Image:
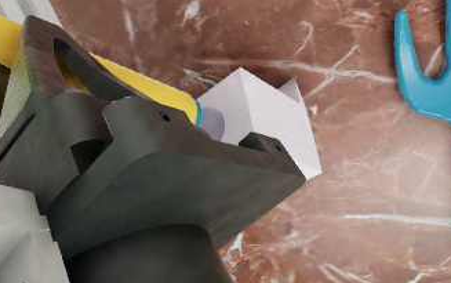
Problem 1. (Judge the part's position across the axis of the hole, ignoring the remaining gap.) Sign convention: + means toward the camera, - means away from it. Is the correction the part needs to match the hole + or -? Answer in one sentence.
The correction is +.
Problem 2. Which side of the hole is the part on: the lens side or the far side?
the far side
